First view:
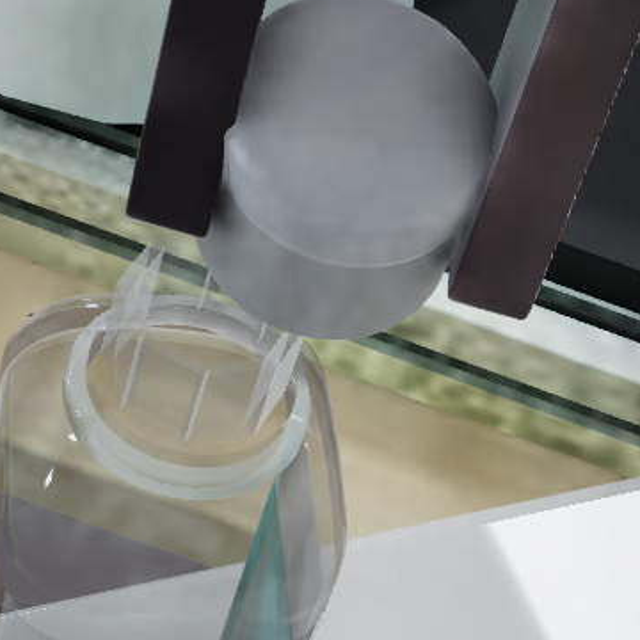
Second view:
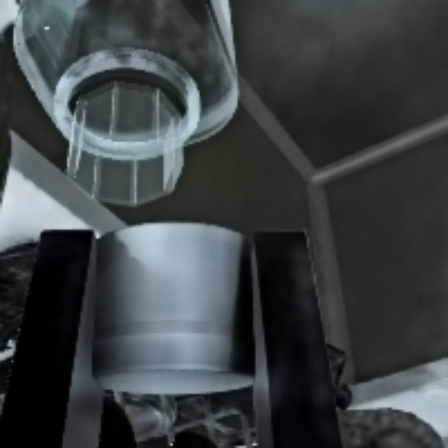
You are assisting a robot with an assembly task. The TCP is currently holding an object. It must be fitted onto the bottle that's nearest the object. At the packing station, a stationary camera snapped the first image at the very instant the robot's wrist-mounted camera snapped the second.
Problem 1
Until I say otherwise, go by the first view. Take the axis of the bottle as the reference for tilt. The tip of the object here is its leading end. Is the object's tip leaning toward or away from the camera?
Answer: It's leaning away from the camera.
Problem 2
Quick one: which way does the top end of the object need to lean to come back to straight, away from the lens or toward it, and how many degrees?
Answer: Away from the lens, 15°
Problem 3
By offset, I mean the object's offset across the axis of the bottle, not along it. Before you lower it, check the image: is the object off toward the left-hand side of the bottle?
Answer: No
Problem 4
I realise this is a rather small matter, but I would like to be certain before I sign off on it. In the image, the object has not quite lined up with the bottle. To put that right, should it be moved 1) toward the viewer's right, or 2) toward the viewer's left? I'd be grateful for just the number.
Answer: 2
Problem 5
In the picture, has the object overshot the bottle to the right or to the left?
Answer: It has overshot to the right.
